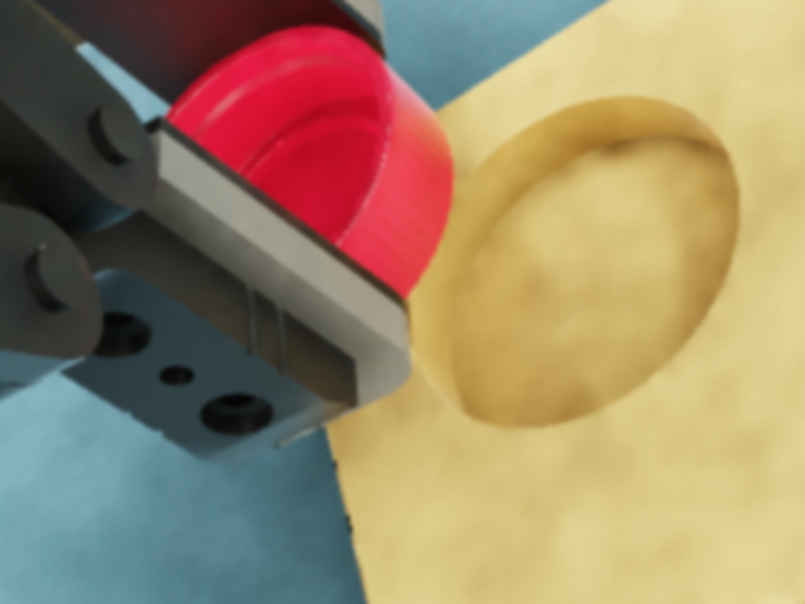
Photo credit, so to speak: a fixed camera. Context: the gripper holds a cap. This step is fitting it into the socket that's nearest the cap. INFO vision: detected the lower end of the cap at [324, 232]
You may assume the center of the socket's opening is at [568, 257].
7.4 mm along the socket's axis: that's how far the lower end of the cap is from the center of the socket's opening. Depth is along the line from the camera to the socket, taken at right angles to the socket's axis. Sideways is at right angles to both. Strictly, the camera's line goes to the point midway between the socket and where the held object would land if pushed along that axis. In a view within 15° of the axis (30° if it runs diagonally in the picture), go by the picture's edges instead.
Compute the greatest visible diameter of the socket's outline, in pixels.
380 px
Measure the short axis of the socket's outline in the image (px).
271 px
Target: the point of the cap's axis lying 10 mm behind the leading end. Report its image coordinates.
[263, 182]
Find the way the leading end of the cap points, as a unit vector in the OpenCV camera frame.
[0.58, 0.47, 0.66]
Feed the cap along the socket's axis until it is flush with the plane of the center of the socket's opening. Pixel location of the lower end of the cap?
[367, 268]
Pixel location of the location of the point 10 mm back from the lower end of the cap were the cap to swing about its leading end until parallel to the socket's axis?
[264, 180]
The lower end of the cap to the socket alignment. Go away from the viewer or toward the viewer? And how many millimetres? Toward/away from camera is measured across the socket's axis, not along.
toward, 20 mm
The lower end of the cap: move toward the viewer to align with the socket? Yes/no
yes
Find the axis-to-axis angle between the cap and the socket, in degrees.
1°
